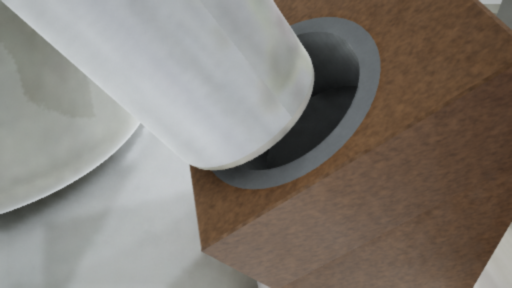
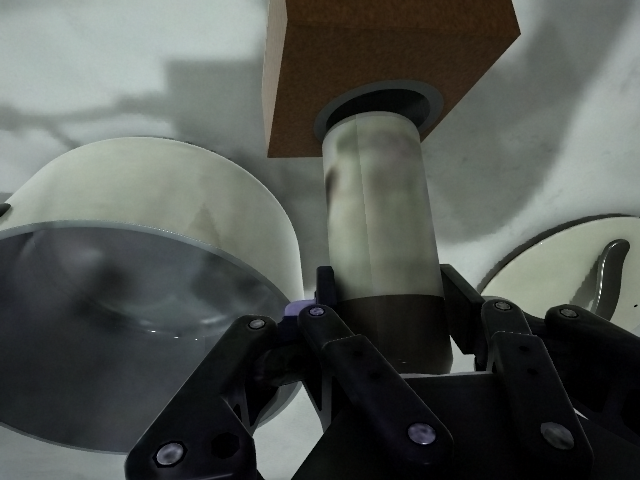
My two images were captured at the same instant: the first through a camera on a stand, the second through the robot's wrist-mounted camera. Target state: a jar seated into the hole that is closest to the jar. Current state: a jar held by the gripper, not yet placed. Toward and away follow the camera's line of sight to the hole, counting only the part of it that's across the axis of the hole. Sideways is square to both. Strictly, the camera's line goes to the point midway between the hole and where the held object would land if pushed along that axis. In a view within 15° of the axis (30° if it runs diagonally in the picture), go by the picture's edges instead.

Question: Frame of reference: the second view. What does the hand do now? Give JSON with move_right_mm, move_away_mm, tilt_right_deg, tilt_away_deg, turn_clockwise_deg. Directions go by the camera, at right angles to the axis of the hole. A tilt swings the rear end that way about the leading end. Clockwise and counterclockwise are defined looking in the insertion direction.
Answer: {"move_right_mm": 4.9, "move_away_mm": -9.3, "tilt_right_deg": 4, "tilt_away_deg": 5, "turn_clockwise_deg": 0}
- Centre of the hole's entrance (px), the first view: x=281, y=97
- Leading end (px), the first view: x=247, y=109
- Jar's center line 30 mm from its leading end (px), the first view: x=183, y=35
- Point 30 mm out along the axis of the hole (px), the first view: x=218, y=29
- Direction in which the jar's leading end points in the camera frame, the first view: [0.53, 0.59, 0.61]
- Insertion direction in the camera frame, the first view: [0.57, 0.49, 0.66]
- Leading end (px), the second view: x=369, y=138
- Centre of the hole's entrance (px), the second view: x=377, y=121
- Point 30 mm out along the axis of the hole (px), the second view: x=387, y=181
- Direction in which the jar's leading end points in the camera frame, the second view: [-0.03, -0.95, 0.30]
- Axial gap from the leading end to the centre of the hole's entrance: 3.0 mm
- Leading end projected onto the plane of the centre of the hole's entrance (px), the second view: x=368, y=132
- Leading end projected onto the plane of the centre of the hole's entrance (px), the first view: x=252, y=114
